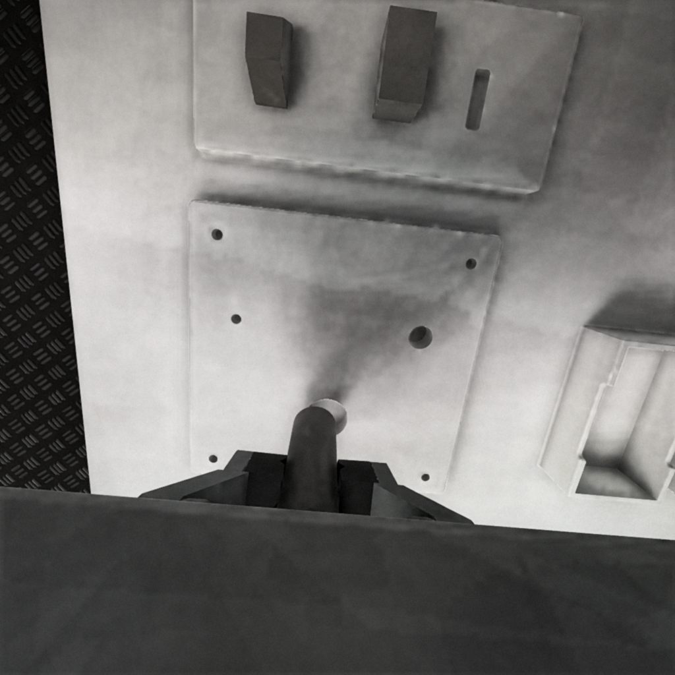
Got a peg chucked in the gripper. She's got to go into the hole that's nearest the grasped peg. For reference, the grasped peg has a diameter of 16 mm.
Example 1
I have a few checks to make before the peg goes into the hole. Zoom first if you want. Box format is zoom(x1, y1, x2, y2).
zoom(180, 330, 400, 550)
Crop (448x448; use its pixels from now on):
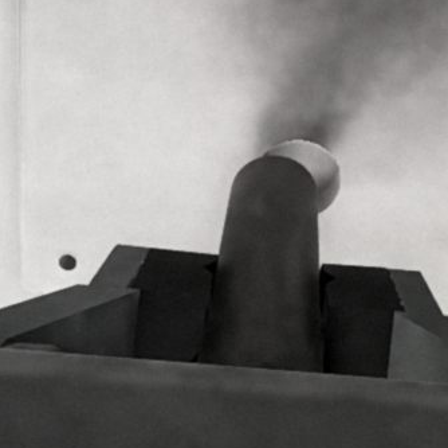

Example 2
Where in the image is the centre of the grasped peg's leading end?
(274, 193)

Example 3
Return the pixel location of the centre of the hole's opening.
(297, 180)

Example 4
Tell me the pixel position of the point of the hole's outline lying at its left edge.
(254, 177)

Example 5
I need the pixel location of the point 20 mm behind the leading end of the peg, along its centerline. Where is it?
(268, 261)

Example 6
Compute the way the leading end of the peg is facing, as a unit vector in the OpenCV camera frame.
[-0.02, -0.29, 0.96]

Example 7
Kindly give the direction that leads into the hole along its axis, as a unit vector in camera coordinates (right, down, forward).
[-0.01, -0.27, 0.96]

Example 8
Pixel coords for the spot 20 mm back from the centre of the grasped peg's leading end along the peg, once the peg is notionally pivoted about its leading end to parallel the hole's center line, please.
(267, 259)

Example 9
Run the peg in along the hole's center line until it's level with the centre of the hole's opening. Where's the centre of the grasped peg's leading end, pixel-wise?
(276, 167)

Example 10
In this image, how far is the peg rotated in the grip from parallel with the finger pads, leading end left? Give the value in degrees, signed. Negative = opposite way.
0.0

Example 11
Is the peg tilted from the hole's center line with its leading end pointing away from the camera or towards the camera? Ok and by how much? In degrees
1.0° towards

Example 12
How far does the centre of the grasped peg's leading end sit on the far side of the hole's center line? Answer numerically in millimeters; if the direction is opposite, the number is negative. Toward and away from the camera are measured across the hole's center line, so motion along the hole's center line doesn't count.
-2.6

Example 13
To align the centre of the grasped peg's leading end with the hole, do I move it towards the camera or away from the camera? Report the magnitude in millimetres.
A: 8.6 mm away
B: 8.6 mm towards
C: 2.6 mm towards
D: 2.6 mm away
D

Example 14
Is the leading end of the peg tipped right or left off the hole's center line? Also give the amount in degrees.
0.6° left

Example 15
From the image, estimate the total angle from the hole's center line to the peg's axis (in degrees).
1.2
